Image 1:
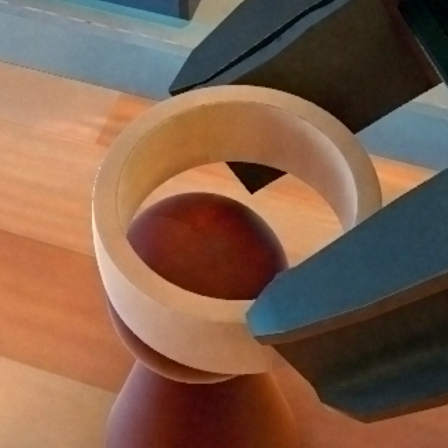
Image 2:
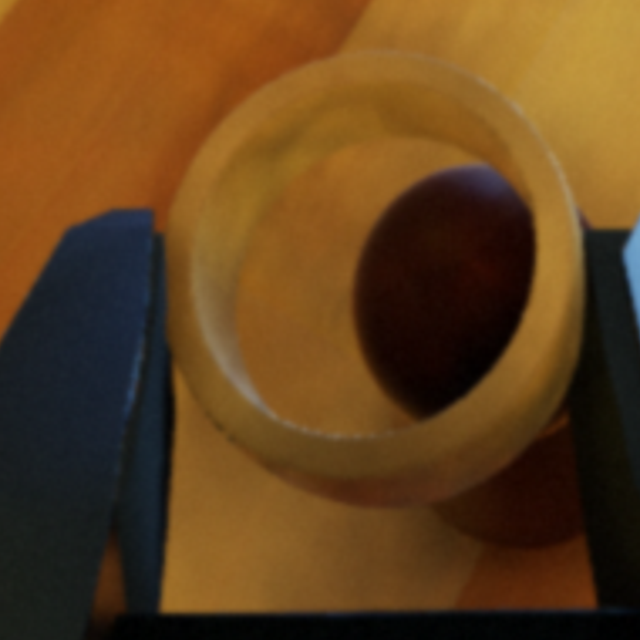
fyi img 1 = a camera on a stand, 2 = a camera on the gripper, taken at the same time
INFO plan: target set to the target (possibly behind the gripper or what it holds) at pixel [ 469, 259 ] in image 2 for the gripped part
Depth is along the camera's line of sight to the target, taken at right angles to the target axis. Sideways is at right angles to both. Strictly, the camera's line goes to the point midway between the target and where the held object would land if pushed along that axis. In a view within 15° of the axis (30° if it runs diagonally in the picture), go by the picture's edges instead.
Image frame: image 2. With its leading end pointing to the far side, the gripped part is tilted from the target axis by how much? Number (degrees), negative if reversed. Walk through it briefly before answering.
Leading end at [391, 292]
10 mm back along its center line: [372, 263]
If it were straight, that would be at [376, 264]
The difference has a component of 3.2 px to the far side
At about 10.06 px/mm, that's 3.2 / 10.06 = 0.3 mm
Its upper end leans asin(0.3 / 10) = 2° that way, so its leading end points to the near side
=> -2
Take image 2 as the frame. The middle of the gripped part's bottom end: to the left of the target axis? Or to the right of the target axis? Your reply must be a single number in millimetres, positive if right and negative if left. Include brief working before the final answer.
Leading end at [391, 292], target at [469, 259]
Gap along the axis ≈ 3.6 mm
Pushed straight on, it lands at [396, 301]
Its miss has a component of 83.4 px left
Scale that way ≈ 9.41 px/mm
Offset = 83.4 / 9.41 = 8.9 mm
=> -8.9
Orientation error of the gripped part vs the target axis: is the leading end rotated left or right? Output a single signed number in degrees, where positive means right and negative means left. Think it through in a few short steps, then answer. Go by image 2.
Leading end at [391, 292]
10 mm back along its center line: [372, 263]
If it were straight, that would be at [376, 264]
The difference has a component of 4.0 px left
At about 10.21 px/mm, that's 4.0 / 10.21 = 0.4 mm
Its upper end leans asin(0.4 / 10) = 2° that way, so its leading end points right
=> 2
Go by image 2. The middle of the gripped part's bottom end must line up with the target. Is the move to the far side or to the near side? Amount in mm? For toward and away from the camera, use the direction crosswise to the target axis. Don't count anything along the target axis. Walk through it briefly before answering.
Image 2: leading end at [391, 292], target at [469, 259]
Image 1: leading end at [235, 252], target at [197, 229]
Let g be the gap along the axis, d the offset away from image 2's camera, and s the offset to the right in image 2
s ≈ -8.9 mm
In image 2 it looks -0.5 mm out along the axis: 0.3 g + 0.95 d + 0.09 s = -0.5
In image 1 it looks -3.5 mm out along the axis: 0.58 g - 0.46 d + 0.67 s = -3.5
Solving: g = 3.6 mm, d = -0.8 mm
=> Far side, 0.8 mm
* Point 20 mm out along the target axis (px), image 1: [195, 149]
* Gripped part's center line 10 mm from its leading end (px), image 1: [235, 215]
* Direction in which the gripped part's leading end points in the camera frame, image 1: [0.07, 0.61, 0.79]
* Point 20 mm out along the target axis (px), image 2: [447, 197]
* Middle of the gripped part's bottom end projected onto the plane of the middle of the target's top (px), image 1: [234, 265]
